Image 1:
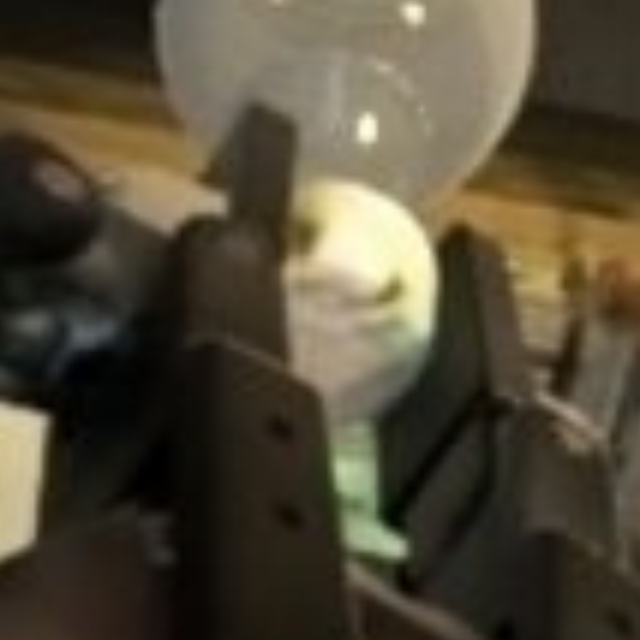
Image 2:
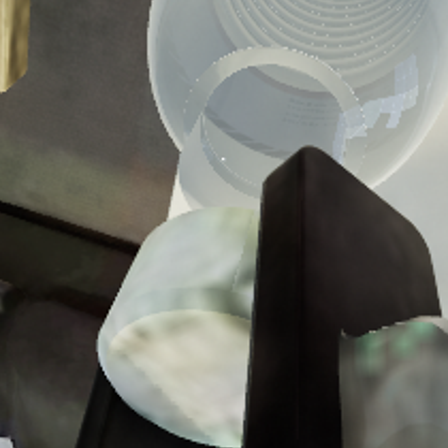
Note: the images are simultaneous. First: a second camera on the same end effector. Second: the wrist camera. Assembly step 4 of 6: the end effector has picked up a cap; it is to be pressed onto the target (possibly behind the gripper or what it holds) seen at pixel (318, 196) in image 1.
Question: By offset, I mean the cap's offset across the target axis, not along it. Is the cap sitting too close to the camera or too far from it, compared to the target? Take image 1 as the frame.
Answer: Too close

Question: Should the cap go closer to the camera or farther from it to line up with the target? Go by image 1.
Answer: Farther

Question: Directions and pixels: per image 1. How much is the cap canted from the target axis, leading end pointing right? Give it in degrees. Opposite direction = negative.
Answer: 1
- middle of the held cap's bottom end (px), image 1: [325, 271]
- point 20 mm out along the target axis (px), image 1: [303, 288]
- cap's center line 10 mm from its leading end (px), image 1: [317, 323]
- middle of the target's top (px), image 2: [257, 186]
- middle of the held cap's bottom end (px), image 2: [241, 294]
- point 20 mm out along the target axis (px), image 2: [227, 282]
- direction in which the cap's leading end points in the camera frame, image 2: [0.14, -0.66, 0.74]
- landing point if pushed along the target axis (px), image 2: [267, 203]
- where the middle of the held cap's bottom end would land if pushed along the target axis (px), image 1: [337, 185]

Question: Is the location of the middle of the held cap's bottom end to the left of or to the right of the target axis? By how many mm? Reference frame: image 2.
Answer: right, 2.1 mm

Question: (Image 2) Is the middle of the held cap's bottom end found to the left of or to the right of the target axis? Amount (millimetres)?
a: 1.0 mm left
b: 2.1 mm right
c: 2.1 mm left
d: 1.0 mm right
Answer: b
